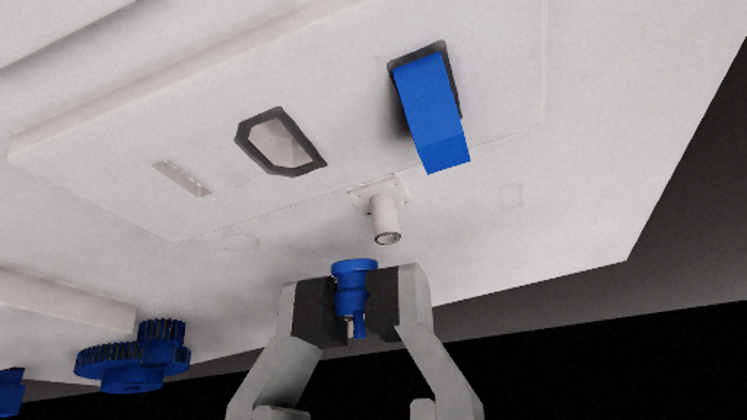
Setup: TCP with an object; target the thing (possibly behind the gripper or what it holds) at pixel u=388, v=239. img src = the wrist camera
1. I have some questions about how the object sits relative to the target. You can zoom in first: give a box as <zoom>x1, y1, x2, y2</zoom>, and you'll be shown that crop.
<zoom>290, 210, 450, 370</zoom>
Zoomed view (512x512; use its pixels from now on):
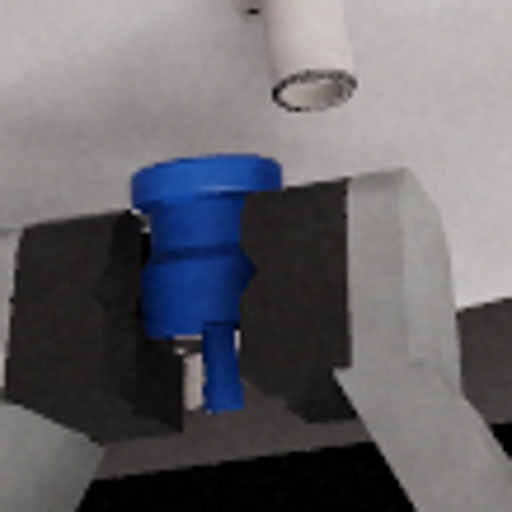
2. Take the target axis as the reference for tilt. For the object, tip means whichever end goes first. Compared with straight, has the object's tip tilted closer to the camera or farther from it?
Closer to the camera.
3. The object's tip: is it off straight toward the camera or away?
Toward, by 13.6°.
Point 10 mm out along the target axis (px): (331, 187)
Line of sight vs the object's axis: 80.0 deg
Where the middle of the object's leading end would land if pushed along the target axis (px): (198, 108)
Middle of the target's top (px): (315, 93)
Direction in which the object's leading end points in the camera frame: [-0.09, -0.95, 0.30]
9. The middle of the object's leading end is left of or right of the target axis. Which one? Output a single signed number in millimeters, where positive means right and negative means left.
-12
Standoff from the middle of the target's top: 7 mm
